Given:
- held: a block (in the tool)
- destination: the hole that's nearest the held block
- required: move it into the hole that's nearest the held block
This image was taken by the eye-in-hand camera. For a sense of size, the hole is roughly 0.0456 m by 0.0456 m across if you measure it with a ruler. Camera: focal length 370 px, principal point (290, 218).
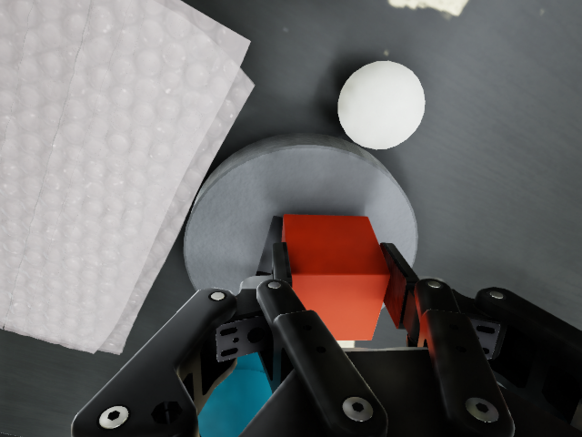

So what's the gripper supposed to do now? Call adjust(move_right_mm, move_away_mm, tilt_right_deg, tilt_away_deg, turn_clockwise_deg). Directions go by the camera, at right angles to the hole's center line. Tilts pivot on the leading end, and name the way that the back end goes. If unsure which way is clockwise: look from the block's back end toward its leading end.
adjust(-11.3, 7.9, 1, -6, 12)
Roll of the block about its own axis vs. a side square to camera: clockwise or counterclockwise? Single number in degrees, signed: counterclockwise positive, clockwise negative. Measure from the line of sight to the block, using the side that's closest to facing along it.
-15
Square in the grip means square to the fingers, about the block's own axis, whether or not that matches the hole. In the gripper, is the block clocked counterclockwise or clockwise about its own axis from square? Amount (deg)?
1° clockwise
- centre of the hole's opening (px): (302, 258)
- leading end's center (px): (321, 247)
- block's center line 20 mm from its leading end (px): (326, 273)
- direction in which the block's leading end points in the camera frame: [-0.06, -0.57, 0.82]
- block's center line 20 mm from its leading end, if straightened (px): (326, 270)
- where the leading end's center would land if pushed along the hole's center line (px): (320, 243)
